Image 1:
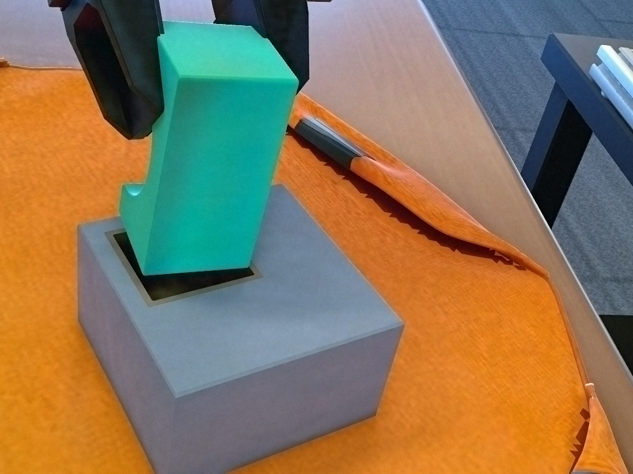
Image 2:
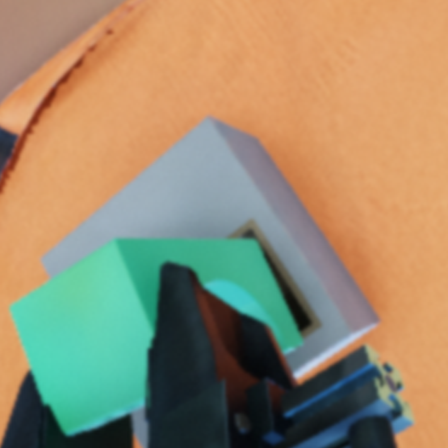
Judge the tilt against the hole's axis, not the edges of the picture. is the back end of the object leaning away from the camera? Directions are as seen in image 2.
yes
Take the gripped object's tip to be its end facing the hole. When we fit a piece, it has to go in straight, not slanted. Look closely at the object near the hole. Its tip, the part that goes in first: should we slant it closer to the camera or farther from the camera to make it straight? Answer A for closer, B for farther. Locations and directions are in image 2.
B
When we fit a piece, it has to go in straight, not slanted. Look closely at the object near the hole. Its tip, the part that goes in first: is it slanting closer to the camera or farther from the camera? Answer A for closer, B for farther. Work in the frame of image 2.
A
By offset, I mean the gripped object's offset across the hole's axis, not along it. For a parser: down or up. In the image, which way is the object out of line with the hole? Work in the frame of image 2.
down
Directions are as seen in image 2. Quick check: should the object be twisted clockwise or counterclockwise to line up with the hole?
counterclockwise
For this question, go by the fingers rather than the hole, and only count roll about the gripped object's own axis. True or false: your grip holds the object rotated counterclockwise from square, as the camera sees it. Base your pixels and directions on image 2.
False
